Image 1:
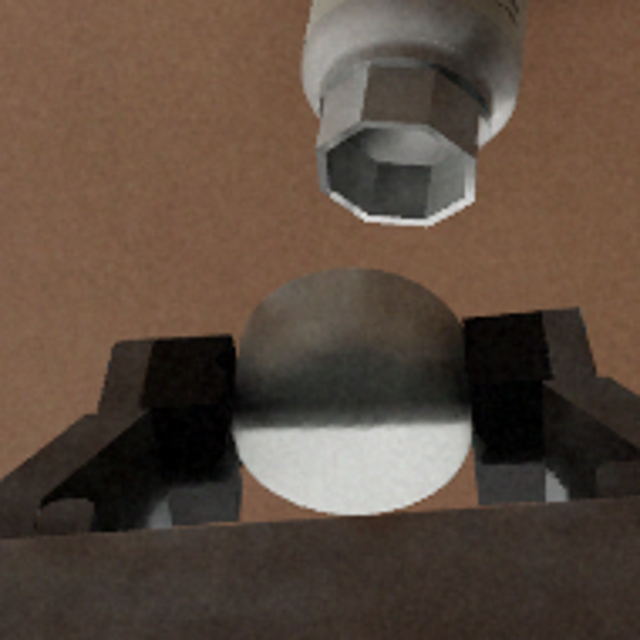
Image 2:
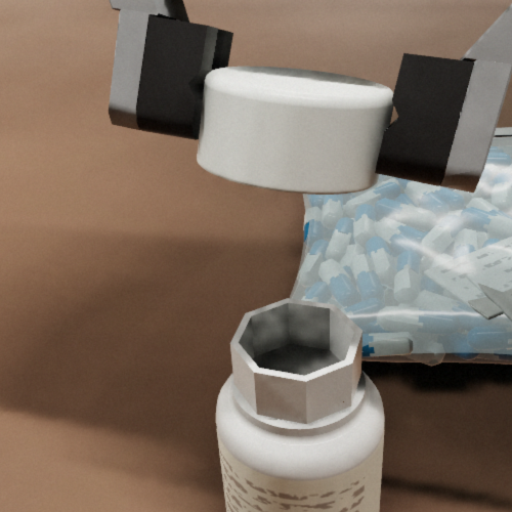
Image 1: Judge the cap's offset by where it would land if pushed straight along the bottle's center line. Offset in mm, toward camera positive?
2.8 mm
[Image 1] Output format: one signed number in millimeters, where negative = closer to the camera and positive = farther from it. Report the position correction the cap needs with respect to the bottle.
2.8
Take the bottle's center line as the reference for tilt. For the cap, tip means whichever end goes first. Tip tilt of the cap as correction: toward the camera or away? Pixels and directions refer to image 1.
As correction, the tip should be tilted 16° toward the camera.
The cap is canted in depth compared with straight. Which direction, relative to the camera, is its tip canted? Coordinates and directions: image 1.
Away from the camera
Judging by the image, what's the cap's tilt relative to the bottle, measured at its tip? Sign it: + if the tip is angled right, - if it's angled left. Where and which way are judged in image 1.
-5°
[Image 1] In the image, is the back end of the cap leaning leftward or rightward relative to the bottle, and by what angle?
Rightward, 5°
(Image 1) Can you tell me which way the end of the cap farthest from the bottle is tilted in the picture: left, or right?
Right
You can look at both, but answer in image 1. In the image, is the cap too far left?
Yes
